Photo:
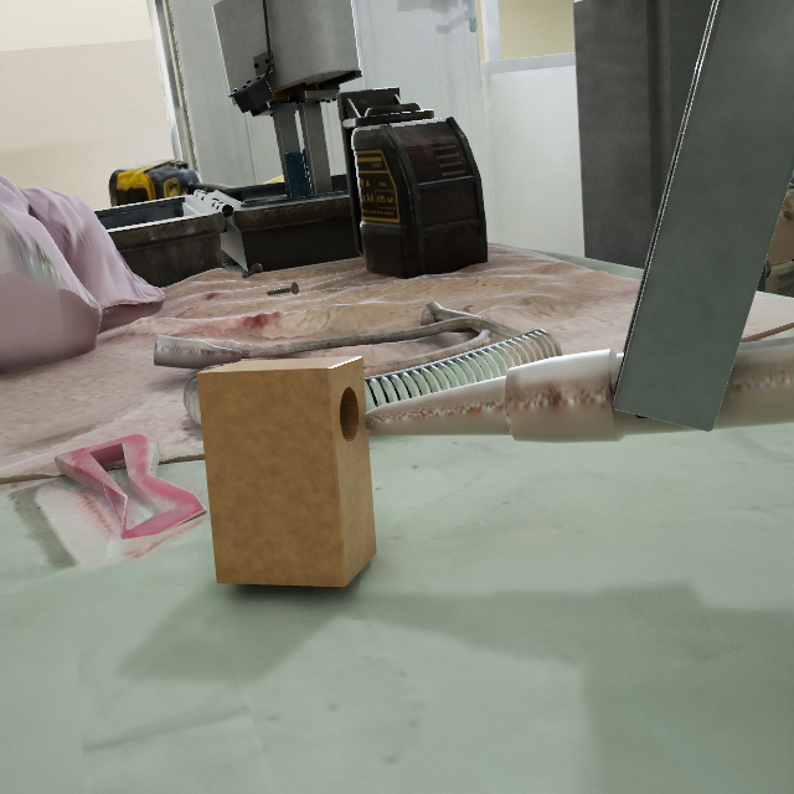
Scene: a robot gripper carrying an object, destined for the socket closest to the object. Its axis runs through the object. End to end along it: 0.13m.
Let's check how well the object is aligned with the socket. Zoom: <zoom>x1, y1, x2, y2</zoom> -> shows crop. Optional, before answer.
<zoom>270, 290, 550, 570</zoom>
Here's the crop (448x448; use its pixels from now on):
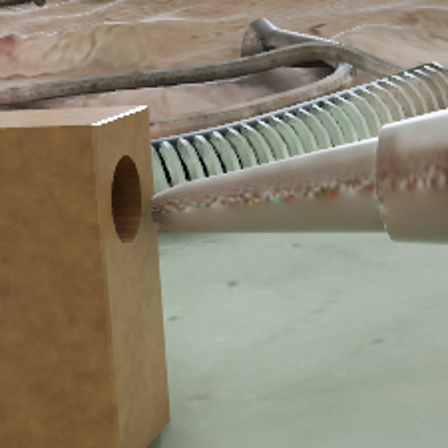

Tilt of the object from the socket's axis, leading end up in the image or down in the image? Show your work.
Leading end at [156, 211]
30 mm back along its center line: [353, 187]
If it were straight, that would be at [357, 207]
The difference has a component of 19.6 px up in the image
At about 7.06 px/mm, that's 19.6 / 7.06 = 2.8 mm
Its back end leans asin(2.8 / 30) = 5° that way, so its leading end points down in the image
Answer: down

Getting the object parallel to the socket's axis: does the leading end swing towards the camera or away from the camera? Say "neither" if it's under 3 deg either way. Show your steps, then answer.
If it were straight, the object would be seen about 73° from end-on
It's seen about 69° from end-on
Its back end leans 73 - 69 = 4° towards the camera, so its leading end points away from the camera
Answer: towards

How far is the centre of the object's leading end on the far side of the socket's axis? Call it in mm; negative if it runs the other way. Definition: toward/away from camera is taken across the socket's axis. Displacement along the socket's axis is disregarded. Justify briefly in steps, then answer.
Leading end at [156, 211], socket at [126, 200]
Gap along the axis ≈ 1.5 mm
Pushed straight in, it lands at [147, 211]
Its miss has a component of 19.9 px away from the camera
Scale that way ≈ 2.16 px/mm
Offset = 19.9 / 2.16 = 9.2 mm
Answer: 9.2
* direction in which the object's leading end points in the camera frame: [-0.94, 0.12, 0.32]
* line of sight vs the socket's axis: 71 deg
